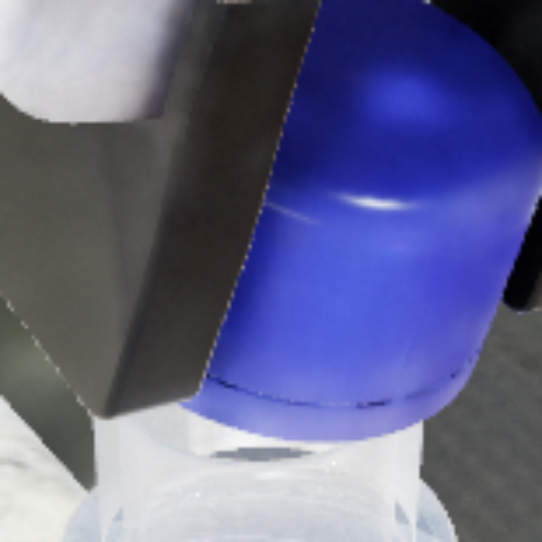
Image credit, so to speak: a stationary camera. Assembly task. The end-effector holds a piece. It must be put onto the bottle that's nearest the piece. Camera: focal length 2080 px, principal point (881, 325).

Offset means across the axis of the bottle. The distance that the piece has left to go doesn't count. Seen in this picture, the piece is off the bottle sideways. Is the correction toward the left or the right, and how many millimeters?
Toward the left, 1.8 mm
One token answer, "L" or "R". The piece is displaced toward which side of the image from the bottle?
R
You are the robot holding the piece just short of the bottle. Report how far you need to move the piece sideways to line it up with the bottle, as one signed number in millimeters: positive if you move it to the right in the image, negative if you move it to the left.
-1.8 mm
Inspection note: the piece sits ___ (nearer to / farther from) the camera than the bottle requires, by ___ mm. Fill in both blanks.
Farther from, 0.9 mm
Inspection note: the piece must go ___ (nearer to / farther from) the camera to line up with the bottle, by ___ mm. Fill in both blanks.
Nearer to, 0.9 mm
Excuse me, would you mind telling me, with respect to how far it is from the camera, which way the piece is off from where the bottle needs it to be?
Too far from the camera
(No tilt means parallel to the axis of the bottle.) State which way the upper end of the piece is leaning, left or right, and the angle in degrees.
Right, 12.3 degrees
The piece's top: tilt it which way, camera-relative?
Away from the camera.
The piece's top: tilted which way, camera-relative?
Toward the camera.
